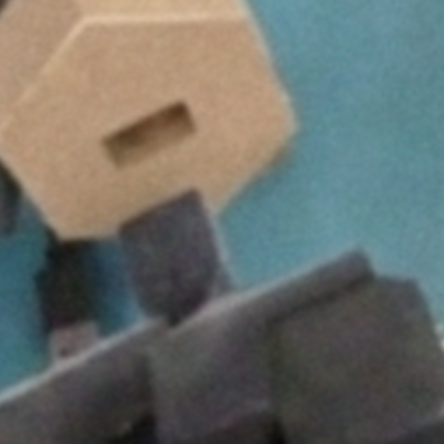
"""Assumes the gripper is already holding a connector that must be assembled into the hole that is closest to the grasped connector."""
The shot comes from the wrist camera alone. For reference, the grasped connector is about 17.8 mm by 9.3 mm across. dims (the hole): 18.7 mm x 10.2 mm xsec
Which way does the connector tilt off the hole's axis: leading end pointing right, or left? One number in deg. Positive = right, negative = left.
1

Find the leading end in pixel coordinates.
(164,220)

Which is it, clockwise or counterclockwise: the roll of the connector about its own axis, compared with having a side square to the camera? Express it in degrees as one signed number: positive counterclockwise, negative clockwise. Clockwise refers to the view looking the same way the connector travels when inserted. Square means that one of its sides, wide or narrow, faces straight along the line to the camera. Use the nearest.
10

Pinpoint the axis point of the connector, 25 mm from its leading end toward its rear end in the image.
(191,307)

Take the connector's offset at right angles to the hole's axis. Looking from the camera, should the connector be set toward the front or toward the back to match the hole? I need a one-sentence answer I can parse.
It should be set toward the front.

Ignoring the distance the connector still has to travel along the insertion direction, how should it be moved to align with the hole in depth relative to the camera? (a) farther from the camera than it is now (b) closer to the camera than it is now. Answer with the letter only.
b

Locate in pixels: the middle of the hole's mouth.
(149,135)

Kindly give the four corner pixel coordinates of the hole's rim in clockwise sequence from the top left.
(97,139), (183,98), (200,132), (117,172)

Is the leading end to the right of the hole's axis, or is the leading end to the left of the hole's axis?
Left

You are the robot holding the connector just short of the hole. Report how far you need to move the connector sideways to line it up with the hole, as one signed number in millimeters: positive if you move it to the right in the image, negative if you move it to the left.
+3 mm

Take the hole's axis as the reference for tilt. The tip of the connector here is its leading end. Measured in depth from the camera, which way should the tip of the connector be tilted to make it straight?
Toward the camera

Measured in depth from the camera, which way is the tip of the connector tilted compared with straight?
Away from the camera

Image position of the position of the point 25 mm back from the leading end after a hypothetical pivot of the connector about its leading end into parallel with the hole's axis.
(199,320)

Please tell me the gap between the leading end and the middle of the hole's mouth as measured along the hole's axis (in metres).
0.022 m

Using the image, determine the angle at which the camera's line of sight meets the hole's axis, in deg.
43 deg

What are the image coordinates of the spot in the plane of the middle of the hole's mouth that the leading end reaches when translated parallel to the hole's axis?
(138,146)

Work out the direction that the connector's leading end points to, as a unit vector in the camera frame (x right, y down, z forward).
[-0.18, -0.62, 0.76]

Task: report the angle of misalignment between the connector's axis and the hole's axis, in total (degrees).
9 deg
